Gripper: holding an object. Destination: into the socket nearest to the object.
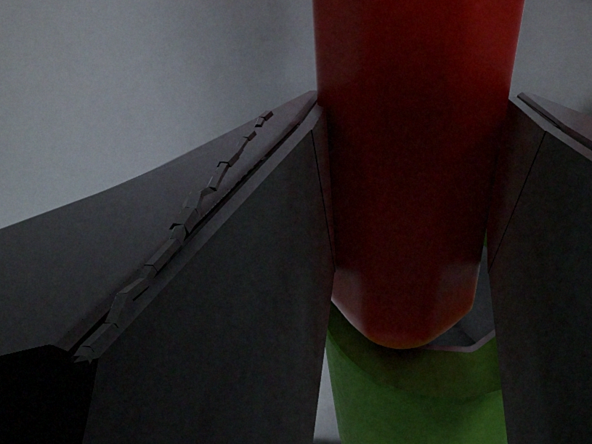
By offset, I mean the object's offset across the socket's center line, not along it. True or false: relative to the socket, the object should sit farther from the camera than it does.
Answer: True
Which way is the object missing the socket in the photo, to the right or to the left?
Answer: It's missing it to the left.
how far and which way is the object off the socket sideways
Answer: 5 mm left
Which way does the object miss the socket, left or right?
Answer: left
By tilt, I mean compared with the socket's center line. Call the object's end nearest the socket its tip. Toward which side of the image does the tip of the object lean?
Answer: Left
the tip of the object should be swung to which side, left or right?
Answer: right
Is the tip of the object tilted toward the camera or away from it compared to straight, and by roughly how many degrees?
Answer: Toward the camera, 6°
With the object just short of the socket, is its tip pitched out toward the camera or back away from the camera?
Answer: Out toward the camera
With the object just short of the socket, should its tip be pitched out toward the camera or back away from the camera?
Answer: Back away from the camera
